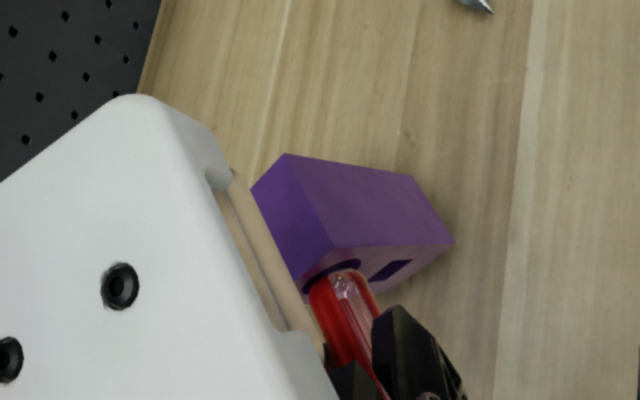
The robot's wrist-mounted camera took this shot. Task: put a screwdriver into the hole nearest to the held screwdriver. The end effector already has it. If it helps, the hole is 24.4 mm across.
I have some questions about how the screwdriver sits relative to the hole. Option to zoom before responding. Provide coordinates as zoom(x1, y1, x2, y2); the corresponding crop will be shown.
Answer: zoom(250, 220, 430, 400)
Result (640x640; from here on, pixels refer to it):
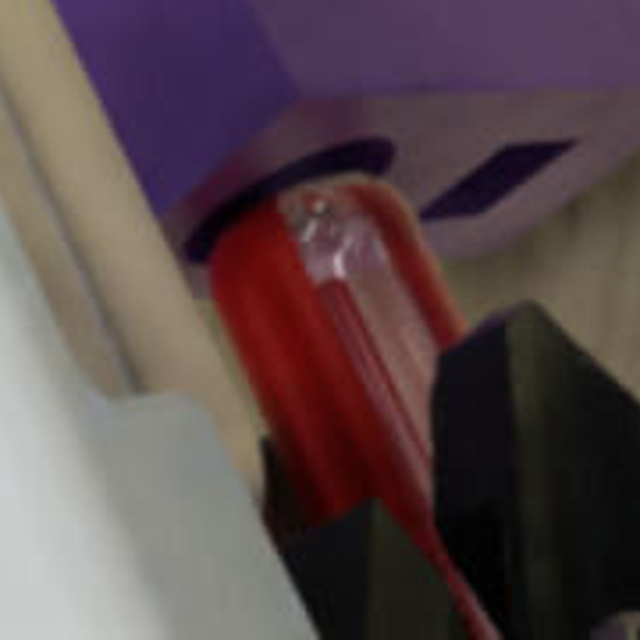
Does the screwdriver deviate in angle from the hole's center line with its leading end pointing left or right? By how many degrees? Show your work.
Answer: Leading end at (290, 207)
30 mm back along its center line: (417, 483)
If it were straight, that would be at (431, 477)
The difference has a component of 14.8 px left
At about 10.51 px/mm, that's 14.8 / 10.51 = 1.4 mm
Its tail end leans asin(1.4 / 30) = 3° that way, so its leading end points right
=> 3° right
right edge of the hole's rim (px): (395, 147)
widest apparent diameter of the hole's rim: 239 px
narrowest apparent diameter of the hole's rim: 67 px
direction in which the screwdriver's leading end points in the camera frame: [-0.39, -0.81, 0.43]
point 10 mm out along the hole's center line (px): (335, 289)
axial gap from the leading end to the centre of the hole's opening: 0.4 mm
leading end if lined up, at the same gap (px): (292, 206)
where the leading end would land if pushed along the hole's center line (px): (288, 203)
